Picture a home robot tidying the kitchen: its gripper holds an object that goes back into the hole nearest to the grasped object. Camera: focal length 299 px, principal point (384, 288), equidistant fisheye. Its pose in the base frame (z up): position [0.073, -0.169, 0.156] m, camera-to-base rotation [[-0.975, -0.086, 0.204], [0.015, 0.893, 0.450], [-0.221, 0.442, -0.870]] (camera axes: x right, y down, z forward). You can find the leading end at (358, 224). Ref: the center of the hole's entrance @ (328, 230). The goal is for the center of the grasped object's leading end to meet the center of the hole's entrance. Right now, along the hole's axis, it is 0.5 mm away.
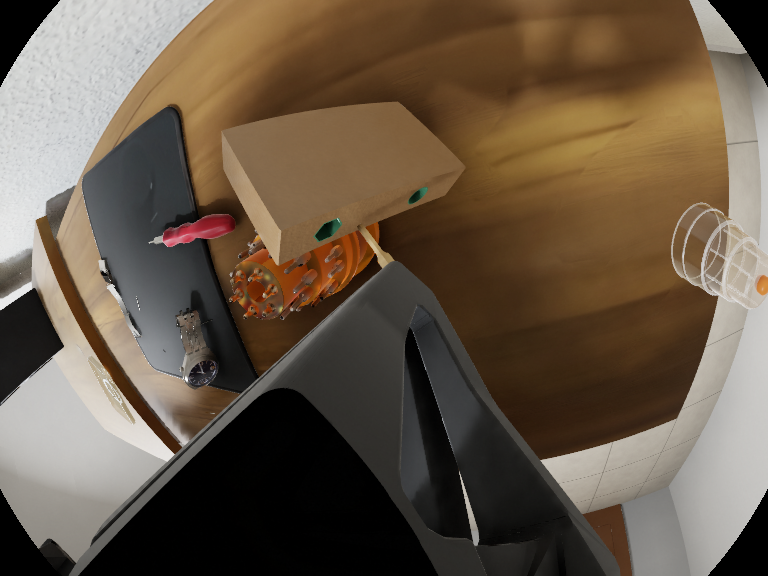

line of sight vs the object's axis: 77.1°
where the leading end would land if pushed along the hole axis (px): (357, 222)
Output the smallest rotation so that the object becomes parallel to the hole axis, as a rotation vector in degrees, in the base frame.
[7, 5, 4]
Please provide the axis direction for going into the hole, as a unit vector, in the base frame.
[0.67, -0.64, -0.37]
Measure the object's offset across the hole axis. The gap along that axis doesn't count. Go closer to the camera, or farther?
Closer.
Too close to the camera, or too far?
Too far.
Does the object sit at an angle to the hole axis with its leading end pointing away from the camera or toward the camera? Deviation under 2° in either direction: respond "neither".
toward
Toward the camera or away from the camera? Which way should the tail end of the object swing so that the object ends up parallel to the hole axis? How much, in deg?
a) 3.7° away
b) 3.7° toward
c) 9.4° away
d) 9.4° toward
d
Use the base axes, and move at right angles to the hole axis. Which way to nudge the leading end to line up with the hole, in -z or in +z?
+z
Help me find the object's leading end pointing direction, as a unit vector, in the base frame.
[0.65, -0.73, -0.23]
